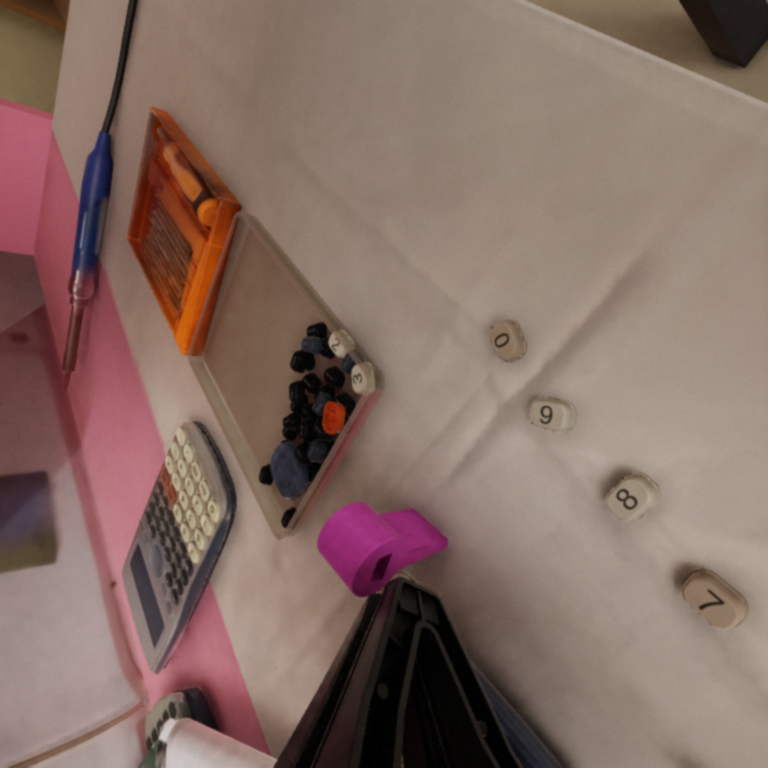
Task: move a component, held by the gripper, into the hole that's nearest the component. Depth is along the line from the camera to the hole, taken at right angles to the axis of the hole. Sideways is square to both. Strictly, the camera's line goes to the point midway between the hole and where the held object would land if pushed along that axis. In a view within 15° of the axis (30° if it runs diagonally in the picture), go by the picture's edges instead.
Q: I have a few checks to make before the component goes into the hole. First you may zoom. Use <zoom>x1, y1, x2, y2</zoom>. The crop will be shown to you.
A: <zoom>330, 530, 430, 630</zoom>
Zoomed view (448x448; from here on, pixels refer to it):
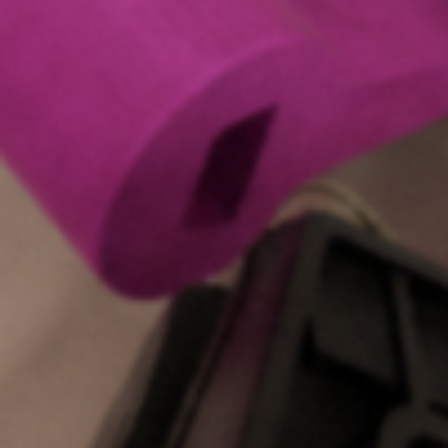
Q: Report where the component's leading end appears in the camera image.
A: (268, 214)
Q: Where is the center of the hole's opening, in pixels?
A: (227, 172)
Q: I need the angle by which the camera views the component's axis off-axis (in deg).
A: 84
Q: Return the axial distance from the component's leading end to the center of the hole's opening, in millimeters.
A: 5
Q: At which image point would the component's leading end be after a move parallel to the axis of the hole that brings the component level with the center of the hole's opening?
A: (218, 158)
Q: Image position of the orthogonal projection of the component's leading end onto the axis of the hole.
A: (277, 227)
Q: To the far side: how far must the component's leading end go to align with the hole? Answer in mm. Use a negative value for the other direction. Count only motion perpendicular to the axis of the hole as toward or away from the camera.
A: 2
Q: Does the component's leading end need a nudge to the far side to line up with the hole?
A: yes
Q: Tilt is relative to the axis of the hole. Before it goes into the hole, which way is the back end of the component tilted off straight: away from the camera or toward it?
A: The back end is tilted 21° away from the camera.
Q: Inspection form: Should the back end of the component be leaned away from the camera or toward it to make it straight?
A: The back end should be leaned 21° toward the camera.
